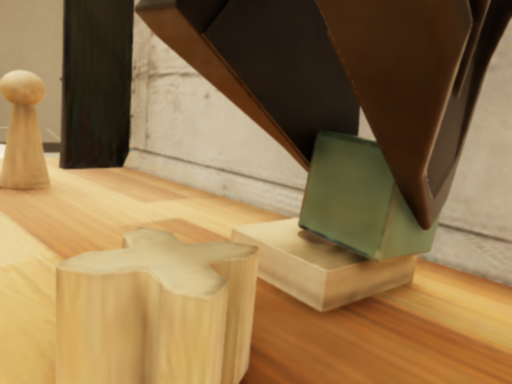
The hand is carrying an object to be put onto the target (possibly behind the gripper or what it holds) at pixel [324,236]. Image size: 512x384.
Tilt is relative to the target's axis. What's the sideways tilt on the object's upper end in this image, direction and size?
Right, 5°
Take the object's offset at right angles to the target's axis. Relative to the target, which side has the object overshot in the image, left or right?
Right
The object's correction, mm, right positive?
-11.8 mm
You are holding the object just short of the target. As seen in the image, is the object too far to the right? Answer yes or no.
Yes
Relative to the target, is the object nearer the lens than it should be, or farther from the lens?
Nearer
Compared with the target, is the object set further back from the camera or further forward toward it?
Further forward
